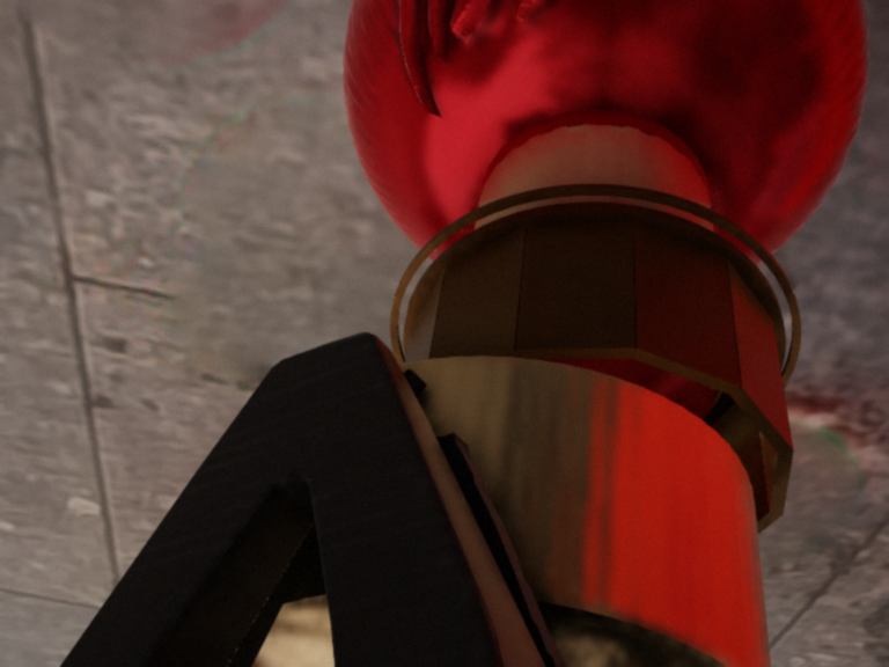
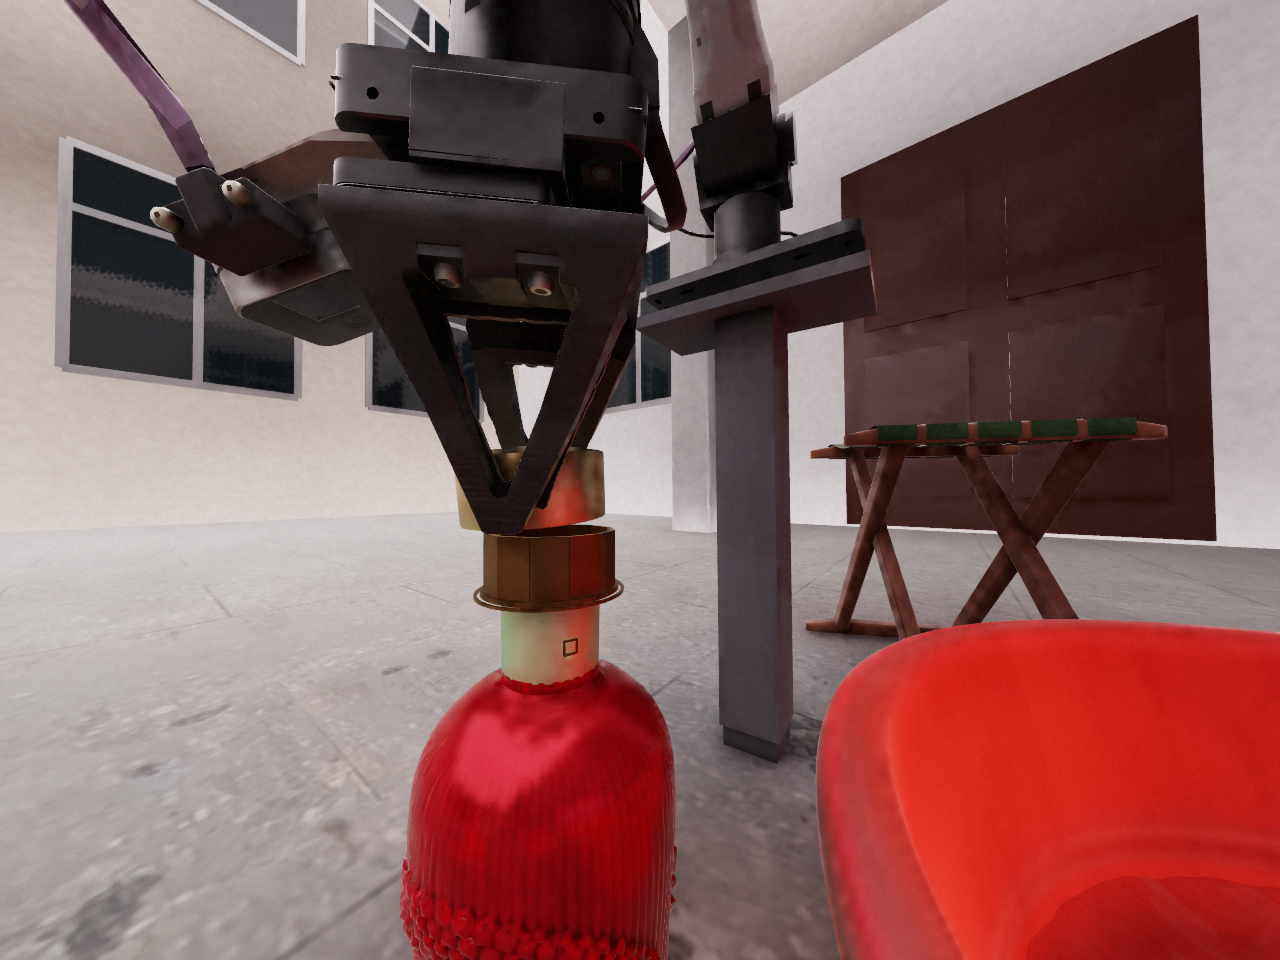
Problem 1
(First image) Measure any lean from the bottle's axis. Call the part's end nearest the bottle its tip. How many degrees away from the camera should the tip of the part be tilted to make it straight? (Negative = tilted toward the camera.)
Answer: 4°
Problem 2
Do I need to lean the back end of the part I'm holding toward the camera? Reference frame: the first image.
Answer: Yes.
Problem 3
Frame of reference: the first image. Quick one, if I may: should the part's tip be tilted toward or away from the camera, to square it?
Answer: Away
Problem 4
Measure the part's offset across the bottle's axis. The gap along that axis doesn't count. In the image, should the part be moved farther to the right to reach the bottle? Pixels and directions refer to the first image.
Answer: Yes
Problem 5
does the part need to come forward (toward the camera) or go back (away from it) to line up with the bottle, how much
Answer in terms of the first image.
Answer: back, 0.9 mm
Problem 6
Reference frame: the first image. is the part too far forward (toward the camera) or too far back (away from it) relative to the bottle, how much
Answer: too far forward, 0.9 mm
